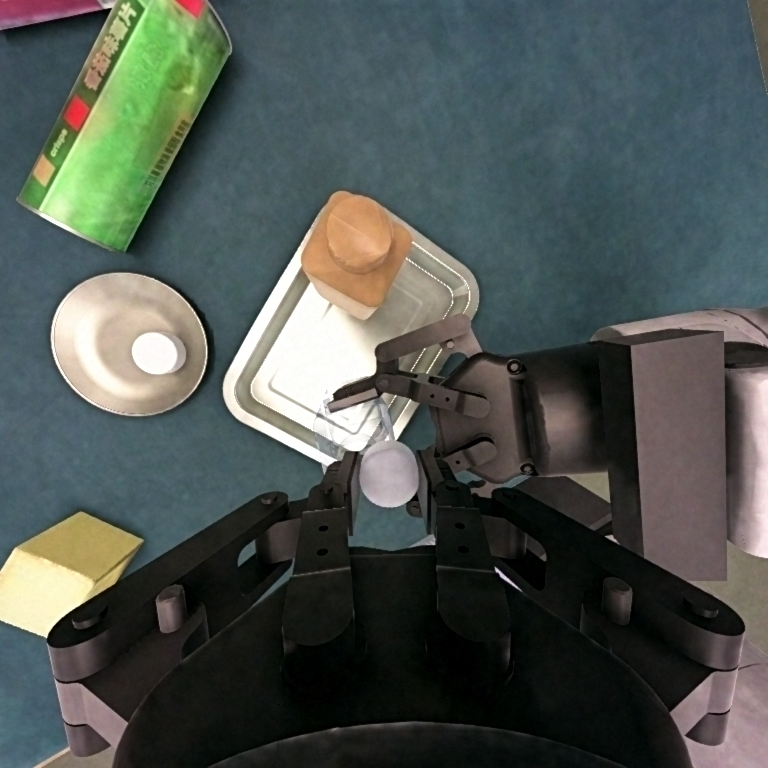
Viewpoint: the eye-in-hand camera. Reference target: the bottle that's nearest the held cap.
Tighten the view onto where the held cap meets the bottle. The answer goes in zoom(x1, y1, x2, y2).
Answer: zoom(280, 320, 470, 510)
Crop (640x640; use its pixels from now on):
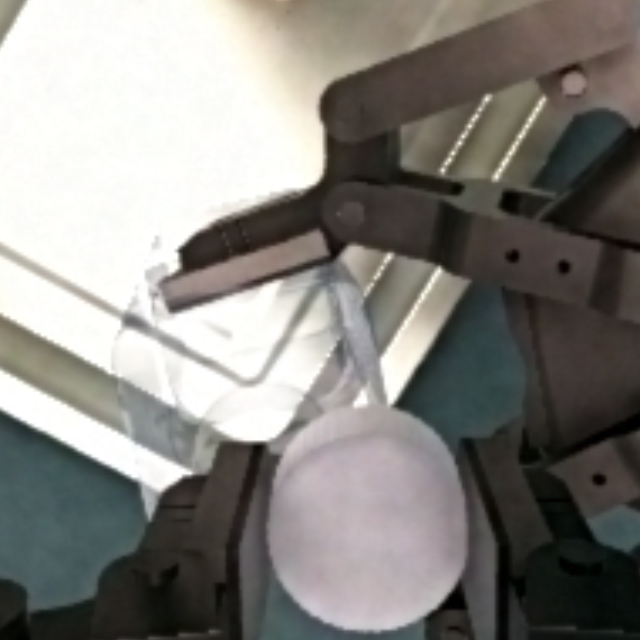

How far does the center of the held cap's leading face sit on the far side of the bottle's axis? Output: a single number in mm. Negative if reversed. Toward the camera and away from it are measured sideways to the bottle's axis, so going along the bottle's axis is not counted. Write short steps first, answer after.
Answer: Leading end at [367, 496], bottle at [263, 442]
Gap along the axis ≈ 23.1 mm
Pushed straight on, it lands at [349, 443]
Its miss has a component of 20.4 px away from the camera
Scale that way ≈ 5.43 px/mm
Offset = 20.4 / 5.43 = 3.8 mm
=> +3.8

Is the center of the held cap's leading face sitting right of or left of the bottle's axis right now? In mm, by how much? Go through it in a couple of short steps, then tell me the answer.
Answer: Leading end at [367, 496], bottle at [263, 442]
Gap along the axis ≈ 23.1 mm
Pushed straight on, it lands at [349, 443]
Its miss has a component of 83.9 px right
Scale that way ≈ 5.72 px/mm
Offset = 83.9 / 5.72 = 14.7 mm
=> 14.7 mm right

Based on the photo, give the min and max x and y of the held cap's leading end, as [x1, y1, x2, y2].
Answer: [272, 403, 462, 587]

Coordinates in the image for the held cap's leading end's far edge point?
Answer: [385, 586]

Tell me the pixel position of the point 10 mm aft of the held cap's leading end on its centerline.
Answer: [368, 521]

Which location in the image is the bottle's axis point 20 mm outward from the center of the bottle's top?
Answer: [268, 488]

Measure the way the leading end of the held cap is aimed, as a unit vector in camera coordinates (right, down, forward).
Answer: [0.00, -0.09, 1.00]

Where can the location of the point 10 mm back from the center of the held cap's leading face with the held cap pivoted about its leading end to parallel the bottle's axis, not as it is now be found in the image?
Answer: [376, 524]

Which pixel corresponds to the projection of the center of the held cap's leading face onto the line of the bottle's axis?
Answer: [269, 496]
